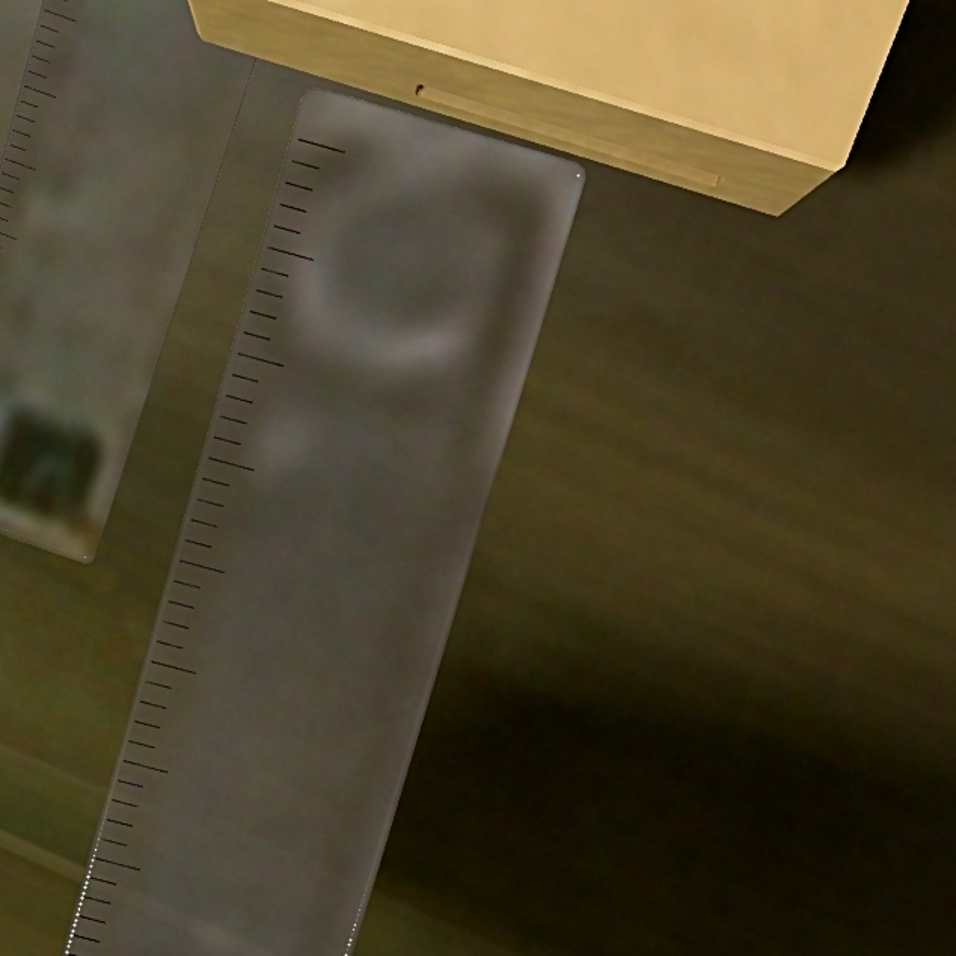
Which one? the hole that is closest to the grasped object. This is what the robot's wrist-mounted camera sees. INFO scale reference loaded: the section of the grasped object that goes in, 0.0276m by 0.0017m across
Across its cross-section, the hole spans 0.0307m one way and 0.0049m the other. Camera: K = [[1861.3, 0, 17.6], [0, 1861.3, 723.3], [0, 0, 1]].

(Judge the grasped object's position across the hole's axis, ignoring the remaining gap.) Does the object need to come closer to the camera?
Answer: No.

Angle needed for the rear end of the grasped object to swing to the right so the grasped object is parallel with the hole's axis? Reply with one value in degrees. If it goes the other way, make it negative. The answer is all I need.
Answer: -4

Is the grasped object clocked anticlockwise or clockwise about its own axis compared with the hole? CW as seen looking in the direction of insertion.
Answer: Clockwise

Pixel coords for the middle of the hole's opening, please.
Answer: (567,135)

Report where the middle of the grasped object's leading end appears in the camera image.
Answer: (447,124)

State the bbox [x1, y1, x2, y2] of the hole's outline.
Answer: [414, 83, 727, 187]

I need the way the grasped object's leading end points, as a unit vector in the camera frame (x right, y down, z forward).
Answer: [0.26, -0.95, -0.15]

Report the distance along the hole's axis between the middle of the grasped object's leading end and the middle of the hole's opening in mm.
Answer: 5 mm

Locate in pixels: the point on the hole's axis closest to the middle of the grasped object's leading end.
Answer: (549,183)

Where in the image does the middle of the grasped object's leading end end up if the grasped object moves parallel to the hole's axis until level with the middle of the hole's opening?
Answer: (466,73)

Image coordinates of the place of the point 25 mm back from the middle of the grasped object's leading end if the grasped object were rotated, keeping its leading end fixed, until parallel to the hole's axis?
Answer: (354,385)
